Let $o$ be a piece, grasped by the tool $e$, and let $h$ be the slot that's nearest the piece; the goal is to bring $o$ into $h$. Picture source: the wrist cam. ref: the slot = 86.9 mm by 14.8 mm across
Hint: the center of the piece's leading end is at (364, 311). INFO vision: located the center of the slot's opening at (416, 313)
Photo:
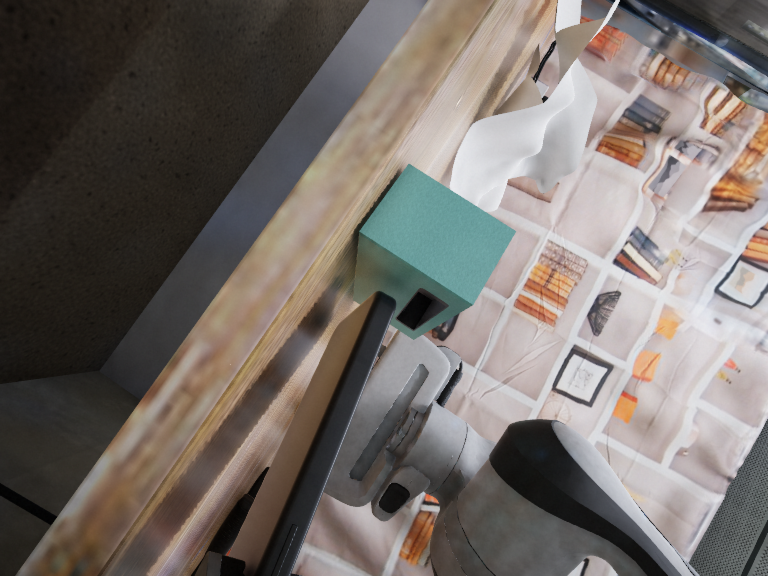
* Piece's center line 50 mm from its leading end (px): (329, 391)
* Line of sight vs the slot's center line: 76°
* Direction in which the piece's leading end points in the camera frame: [0.35, -0.82, 0.46]
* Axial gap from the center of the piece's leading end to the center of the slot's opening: 15 mm
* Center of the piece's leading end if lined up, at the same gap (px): (402, 335)
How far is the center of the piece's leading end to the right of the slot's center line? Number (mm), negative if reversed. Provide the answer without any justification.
-26
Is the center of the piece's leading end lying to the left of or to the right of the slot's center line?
Left
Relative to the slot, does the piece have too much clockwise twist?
Yes.
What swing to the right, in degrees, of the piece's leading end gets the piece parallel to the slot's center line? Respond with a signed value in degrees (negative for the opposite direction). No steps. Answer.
+10
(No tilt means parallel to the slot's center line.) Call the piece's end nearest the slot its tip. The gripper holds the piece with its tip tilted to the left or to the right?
The tip is tilted to the left.
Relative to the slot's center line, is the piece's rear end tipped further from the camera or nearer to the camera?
Nearer
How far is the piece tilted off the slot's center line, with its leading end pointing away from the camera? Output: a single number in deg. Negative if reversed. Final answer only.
+12
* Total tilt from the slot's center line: 16°
